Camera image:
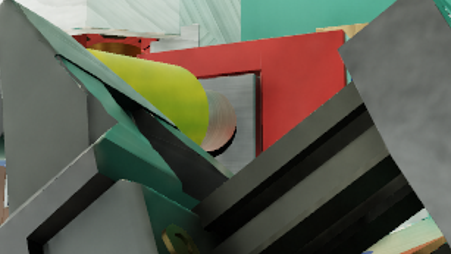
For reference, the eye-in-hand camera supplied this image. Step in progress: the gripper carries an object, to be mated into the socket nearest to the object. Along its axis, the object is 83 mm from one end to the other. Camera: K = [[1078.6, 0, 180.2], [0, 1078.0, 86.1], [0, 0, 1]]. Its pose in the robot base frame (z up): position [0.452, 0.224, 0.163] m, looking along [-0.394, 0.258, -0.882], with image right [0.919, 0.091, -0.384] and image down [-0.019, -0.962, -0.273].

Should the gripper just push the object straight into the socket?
Not yet. Tilt the object's back end 10 deg to the right and 10 deg toward the top of the picture, pivoting on its leading end. Shift the object 5.5 mm to the left and 1.1 mm toward the top of the picture. Then slide it straight in.
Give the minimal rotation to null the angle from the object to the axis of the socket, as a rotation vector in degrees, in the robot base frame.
[-11, 9, 0]
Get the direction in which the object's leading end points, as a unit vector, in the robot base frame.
[0.15, 0.18, -0.97]
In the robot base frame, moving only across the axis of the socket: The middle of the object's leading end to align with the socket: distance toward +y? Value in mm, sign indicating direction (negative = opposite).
0.6
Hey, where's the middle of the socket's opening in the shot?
(207, 128)
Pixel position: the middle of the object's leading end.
(214, 121)
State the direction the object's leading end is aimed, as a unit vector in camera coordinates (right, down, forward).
[0.53, 0.08, 0.85]
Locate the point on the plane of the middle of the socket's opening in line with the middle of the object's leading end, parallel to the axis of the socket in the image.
(229, 131)
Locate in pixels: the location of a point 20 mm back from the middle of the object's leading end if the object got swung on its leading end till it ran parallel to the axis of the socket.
(181, 98)
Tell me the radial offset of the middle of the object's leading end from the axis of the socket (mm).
5.6 mm
